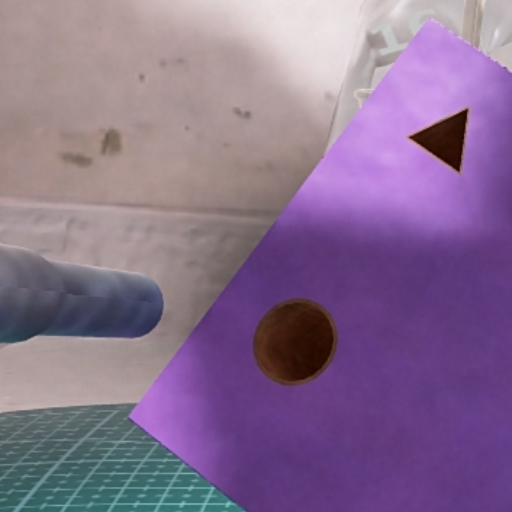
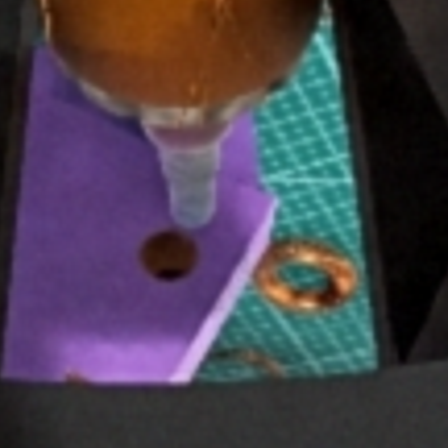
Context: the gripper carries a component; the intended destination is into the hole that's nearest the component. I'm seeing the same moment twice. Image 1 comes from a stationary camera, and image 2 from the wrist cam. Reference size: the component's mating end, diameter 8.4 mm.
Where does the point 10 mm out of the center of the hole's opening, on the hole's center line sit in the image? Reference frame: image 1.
(251, 327)
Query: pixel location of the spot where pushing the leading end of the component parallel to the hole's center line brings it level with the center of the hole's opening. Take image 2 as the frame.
(193, 251)
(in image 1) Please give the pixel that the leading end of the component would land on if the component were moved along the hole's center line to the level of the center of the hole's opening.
(261, 343)
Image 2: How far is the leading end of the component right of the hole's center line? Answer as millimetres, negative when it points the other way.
4.1
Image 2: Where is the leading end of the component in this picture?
(192, 212)
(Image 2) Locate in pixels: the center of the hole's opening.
(168, 255)
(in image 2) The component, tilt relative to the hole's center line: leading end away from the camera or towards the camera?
towards
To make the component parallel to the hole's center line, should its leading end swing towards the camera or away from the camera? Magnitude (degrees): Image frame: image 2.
away, 8°
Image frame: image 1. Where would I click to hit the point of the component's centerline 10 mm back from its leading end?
(70, 299)
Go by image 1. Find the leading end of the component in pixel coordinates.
(138, 305)
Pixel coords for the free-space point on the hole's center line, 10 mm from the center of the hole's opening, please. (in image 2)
(167, 240)
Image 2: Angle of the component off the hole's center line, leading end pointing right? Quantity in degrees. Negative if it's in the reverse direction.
1
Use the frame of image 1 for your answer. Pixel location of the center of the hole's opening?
(295, 341)
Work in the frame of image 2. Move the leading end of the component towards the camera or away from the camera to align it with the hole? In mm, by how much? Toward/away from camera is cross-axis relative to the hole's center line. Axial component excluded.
towards, 0.5 mm
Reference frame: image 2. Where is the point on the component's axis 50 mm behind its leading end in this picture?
(184, 41)
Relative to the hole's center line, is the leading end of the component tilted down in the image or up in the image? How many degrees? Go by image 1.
up, 7°
